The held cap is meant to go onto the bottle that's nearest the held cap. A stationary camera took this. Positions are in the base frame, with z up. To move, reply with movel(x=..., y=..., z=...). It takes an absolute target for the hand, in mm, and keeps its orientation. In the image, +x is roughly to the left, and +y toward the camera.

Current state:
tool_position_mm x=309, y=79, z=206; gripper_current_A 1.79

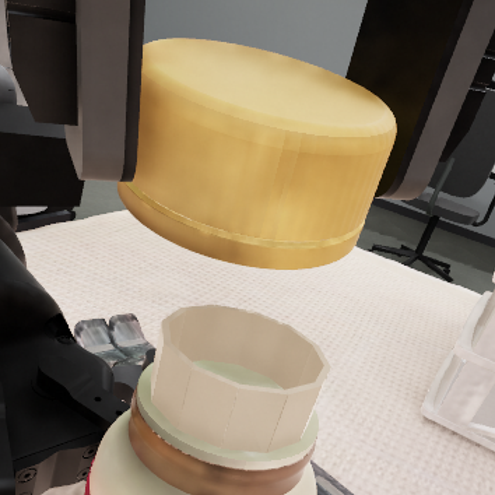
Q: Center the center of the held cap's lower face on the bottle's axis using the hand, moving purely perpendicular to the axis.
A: movel(x=301, y=78, z=206)
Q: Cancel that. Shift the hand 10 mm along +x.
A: movel(x=319, y=79, z=206)
